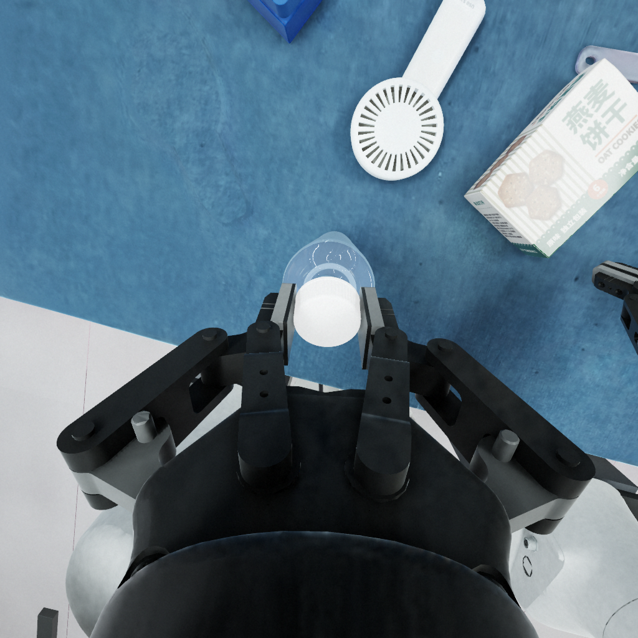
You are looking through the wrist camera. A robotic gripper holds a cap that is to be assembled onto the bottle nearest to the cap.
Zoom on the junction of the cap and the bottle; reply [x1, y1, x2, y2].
[250, 230, 370, 350]
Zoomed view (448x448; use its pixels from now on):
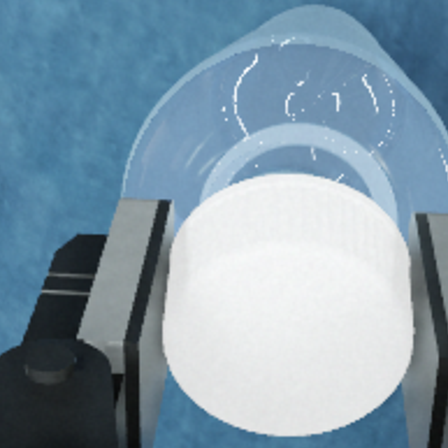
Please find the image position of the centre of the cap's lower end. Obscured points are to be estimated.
(289, 276)
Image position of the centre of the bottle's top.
(297, 225)
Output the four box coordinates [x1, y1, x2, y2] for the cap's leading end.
[167, 173, 409, 368]
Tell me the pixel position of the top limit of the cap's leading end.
(289, 173)
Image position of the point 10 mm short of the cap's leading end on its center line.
(288, 324)
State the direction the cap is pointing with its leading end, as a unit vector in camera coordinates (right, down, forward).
[0.03, -0.63, 0.78]
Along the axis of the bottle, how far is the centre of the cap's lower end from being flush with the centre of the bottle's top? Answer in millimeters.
Can't tell exactly when looking along the axis: roughly 30 to 52 mm. A look from the side would settle it.
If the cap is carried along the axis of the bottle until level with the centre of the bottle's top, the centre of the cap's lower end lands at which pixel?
(295, 228)
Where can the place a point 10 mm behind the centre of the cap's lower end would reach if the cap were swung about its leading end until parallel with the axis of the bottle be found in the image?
(286, 294)
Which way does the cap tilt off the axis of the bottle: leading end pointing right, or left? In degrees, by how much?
1° left
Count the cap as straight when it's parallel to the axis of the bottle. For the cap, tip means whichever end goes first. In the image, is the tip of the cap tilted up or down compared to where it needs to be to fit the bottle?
up
